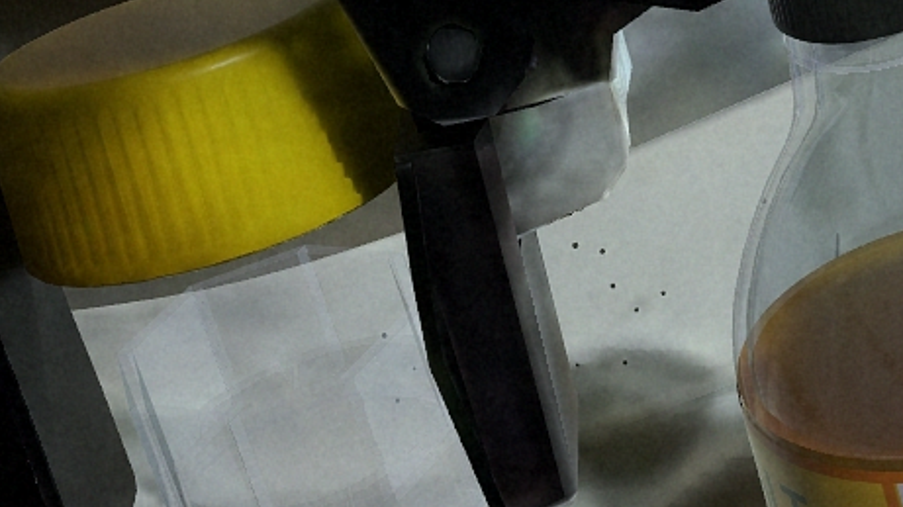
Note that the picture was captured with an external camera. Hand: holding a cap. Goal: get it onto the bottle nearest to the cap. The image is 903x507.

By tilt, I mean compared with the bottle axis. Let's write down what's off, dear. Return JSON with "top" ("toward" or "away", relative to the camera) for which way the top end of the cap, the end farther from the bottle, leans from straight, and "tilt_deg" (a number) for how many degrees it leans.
{"top": "away", "tilt_deg": 10}

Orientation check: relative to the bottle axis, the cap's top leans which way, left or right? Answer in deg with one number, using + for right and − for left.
2

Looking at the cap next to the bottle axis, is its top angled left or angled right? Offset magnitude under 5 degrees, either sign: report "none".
none

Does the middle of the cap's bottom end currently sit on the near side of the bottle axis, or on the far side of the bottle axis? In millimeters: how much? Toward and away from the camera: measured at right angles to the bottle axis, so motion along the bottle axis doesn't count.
Near side, 4 mm

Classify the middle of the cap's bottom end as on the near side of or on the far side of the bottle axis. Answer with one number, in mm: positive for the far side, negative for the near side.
-4

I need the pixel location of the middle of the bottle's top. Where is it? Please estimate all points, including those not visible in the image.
(268, 328)

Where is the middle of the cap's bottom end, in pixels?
(221, 207)

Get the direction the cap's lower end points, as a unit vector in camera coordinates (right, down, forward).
[0.25, 0.94, 0.22]

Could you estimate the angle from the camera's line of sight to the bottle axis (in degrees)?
63 degrees

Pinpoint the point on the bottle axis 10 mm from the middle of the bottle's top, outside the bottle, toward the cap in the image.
(235, 233)

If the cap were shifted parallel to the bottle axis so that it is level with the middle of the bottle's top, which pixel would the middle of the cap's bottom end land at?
(271, 348)
